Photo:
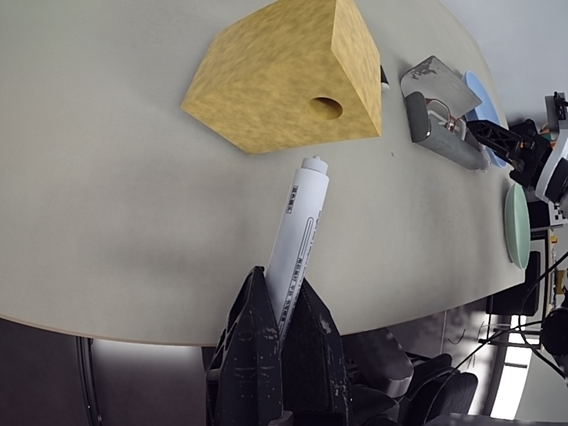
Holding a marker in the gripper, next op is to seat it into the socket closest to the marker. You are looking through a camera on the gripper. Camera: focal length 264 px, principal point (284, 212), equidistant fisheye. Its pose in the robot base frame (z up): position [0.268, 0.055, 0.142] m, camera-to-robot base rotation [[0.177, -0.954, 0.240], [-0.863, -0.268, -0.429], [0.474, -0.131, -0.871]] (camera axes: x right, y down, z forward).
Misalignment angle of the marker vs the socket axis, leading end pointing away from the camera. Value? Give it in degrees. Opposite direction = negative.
-7
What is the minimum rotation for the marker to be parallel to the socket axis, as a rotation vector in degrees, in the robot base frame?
[0, 9, 1]
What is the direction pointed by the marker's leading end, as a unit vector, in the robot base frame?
[0.99, -0.02, 0.15]
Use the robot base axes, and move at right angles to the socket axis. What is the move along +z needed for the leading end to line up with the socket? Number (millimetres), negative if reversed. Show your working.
Move right ≈ 0.2 mm, along [0.00, -0.85, 0.52]
Move farther from the camera ≈ -3.1 mm, along [0.00, -0.52, -0.85]
z: 0.2 × 0.52 + -3.1 × -0.85 = 2.7 mm
So: 2.7
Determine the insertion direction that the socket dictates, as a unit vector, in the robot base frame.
[1.00, 0.00, 0.00]
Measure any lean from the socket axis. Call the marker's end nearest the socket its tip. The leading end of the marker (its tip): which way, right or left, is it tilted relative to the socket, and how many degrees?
Right, 6°
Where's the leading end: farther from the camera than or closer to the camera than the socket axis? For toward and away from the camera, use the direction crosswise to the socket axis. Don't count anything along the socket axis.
farther
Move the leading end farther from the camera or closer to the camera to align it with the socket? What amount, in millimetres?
closer, 3.1 mm
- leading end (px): (317, 155)
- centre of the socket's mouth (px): (324, 109)
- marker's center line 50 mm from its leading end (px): (282, 284)
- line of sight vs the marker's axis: 70 degrees
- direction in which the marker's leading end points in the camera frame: [0.27, -0.96, 0.11]
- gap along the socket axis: 20.3 mm
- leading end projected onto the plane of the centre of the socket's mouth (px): (323, 113)
